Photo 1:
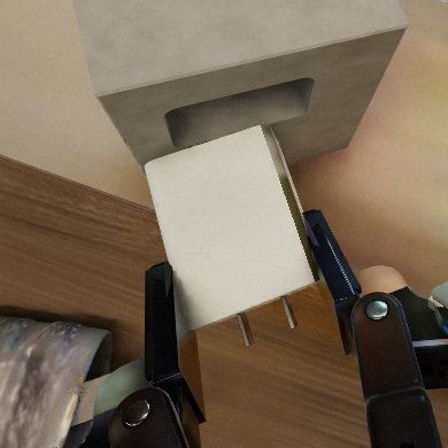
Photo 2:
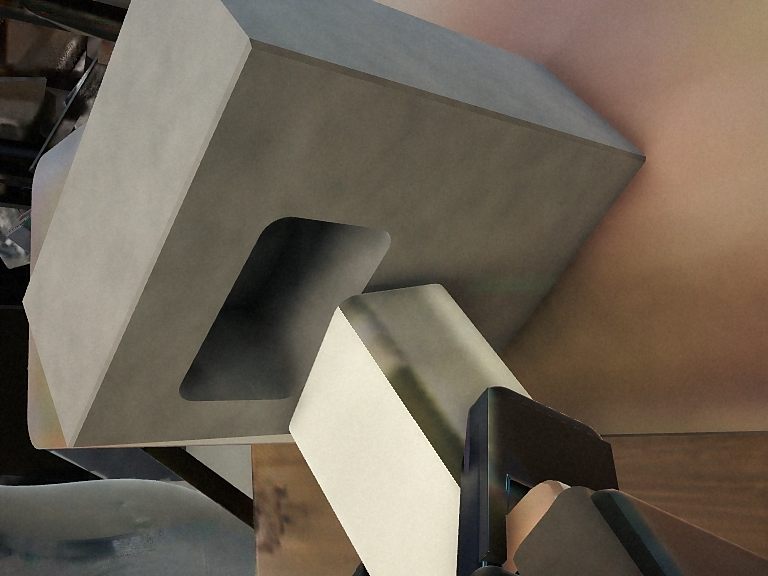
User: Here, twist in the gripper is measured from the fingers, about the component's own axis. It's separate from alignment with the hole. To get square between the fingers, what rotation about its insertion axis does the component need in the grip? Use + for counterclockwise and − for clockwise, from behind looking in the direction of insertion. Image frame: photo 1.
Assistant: -9°

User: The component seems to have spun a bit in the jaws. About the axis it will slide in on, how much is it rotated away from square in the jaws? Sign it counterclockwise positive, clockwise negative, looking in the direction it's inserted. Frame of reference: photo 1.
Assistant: 9°

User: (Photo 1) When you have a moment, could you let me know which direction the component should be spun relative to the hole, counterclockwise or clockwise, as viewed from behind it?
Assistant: Clockwise

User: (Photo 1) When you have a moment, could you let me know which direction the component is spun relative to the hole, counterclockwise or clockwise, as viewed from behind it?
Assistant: Counterclockwise

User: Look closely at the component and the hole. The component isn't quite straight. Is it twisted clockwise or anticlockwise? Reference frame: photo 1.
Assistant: anticlockwise

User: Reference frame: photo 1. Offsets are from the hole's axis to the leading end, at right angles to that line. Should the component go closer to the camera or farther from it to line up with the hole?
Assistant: Closer

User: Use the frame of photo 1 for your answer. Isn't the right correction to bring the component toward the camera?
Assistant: Yes

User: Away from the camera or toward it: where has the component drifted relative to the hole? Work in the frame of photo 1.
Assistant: Away from it

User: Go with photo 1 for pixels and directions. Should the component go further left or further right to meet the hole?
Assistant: right

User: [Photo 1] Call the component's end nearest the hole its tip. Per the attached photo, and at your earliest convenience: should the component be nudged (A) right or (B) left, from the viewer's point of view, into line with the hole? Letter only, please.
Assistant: A

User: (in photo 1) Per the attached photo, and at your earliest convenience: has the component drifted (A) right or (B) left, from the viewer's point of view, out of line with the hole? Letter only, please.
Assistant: B
